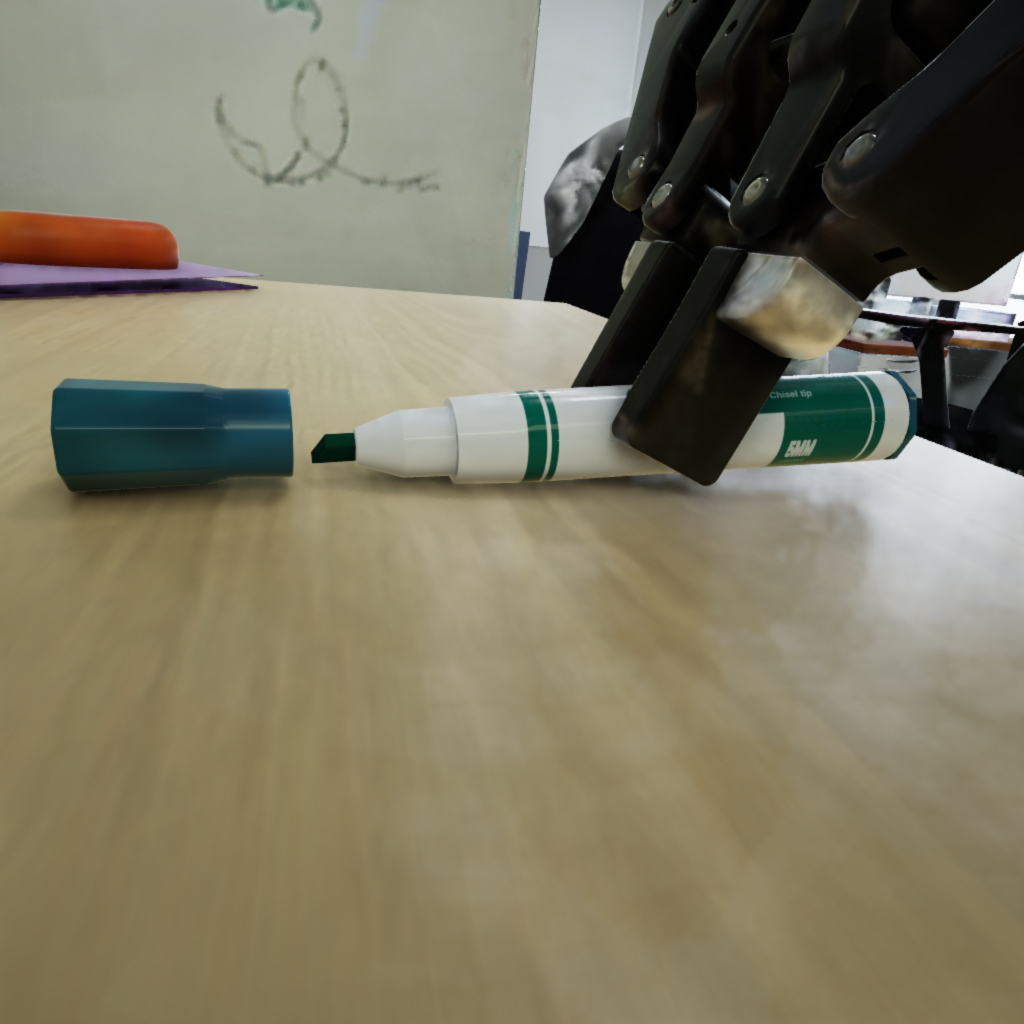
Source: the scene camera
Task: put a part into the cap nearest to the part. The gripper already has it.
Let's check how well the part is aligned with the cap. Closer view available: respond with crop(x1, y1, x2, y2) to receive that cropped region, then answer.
crop(220, 340, 430, 550)
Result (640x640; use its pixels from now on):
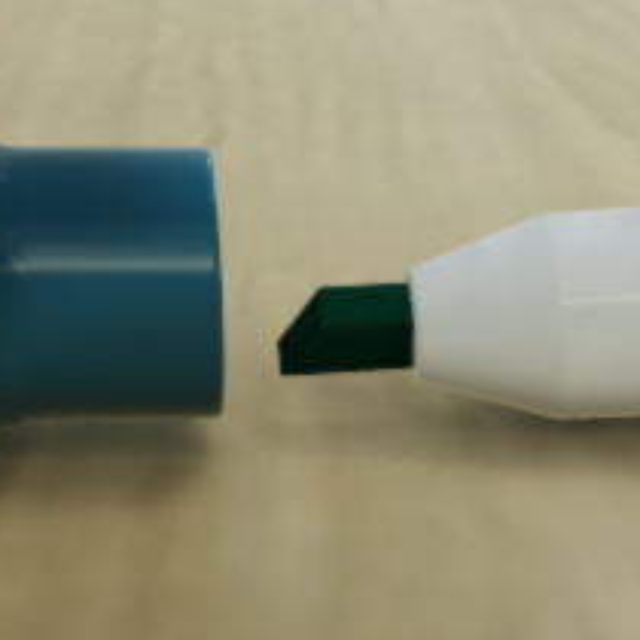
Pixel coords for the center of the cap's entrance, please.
[216, 283]
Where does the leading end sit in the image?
[277, 343]
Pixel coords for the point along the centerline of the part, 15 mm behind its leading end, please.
[539, 327]
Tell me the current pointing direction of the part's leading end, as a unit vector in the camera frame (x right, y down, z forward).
[-0.96, 0.08, -0.26]
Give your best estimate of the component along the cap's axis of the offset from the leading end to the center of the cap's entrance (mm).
3
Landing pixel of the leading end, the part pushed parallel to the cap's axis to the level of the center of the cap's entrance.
[215, 344]
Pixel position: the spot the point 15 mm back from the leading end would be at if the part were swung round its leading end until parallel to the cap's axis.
[538, 338]
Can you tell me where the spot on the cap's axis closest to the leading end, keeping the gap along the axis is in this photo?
[280, 282]
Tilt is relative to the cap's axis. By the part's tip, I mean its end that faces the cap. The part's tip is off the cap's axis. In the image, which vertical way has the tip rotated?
Down
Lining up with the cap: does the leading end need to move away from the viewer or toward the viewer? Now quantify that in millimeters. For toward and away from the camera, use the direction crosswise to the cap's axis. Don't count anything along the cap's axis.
Hard to tell from this view: probably between 14 mm toward and 3 mm away. I'd look again from closer, or from another side.
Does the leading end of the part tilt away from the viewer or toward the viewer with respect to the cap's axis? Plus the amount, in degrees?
3° away
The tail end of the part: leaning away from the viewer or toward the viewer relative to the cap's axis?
toward
